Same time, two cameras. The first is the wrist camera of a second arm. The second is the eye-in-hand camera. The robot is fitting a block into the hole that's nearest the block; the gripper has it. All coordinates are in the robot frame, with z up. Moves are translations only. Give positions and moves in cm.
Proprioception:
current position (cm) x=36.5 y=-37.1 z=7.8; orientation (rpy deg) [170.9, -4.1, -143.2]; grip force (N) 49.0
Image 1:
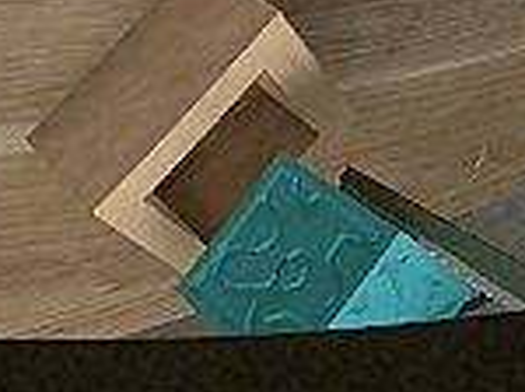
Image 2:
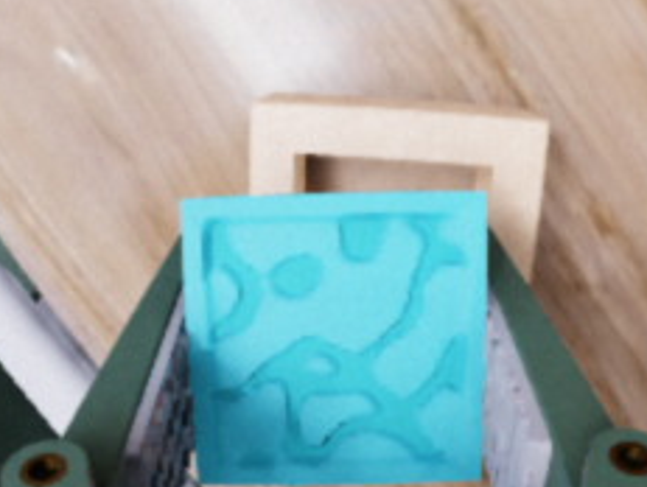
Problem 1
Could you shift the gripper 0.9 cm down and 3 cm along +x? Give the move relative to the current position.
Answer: x=3.0 y=0.0 z=-0.9
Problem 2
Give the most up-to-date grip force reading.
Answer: 49.0 N
